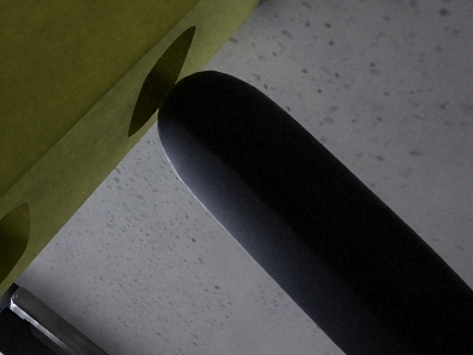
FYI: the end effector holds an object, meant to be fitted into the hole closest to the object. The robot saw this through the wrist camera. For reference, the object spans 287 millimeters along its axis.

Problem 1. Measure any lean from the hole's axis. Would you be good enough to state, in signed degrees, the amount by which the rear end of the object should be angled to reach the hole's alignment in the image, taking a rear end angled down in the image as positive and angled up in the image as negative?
-9°
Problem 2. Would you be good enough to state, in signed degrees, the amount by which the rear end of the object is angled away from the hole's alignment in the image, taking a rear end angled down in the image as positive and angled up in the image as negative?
+9°
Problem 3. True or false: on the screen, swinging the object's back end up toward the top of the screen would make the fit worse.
False
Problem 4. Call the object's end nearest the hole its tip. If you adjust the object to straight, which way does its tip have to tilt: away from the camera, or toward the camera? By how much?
Toward the camera, 12 degrees
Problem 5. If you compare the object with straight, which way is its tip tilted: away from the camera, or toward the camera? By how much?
Away from the camera, 12 degrees
